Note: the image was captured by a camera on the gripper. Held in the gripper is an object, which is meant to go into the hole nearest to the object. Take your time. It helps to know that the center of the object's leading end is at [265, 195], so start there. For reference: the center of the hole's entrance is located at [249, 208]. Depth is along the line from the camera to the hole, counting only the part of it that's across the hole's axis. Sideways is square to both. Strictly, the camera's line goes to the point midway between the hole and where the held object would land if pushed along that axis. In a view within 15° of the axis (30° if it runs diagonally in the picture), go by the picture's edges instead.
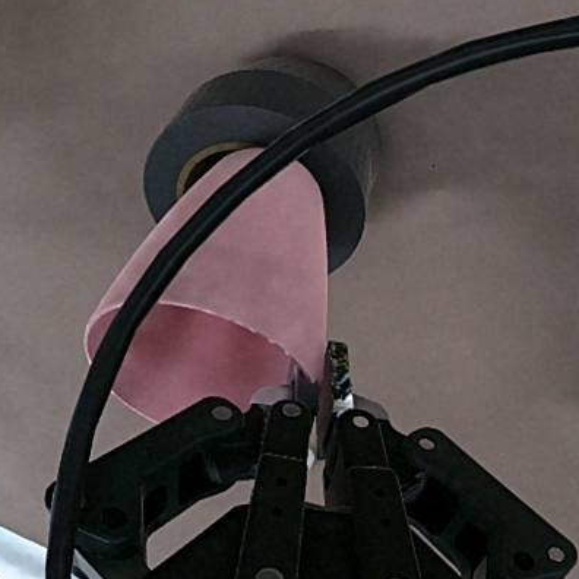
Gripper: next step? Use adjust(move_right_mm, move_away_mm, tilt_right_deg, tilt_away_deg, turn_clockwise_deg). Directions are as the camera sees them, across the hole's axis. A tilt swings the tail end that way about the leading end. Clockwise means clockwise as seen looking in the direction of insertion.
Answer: adjust(-4.7, 14.2, 0, 1, 0)
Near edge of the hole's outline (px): [269, 155]
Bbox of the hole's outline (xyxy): [183, 149, 318, 259]
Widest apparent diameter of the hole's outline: 140 px
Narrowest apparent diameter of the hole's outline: 104 px
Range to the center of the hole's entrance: 26.6 cm
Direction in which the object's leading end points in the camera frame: [0.13, -0.65, 0.75]
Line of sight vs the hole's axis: 42°
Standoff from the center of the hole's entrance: 4.0 mm
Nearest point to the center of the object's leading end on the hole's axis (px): [247, 213]
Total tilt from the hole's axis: 1°
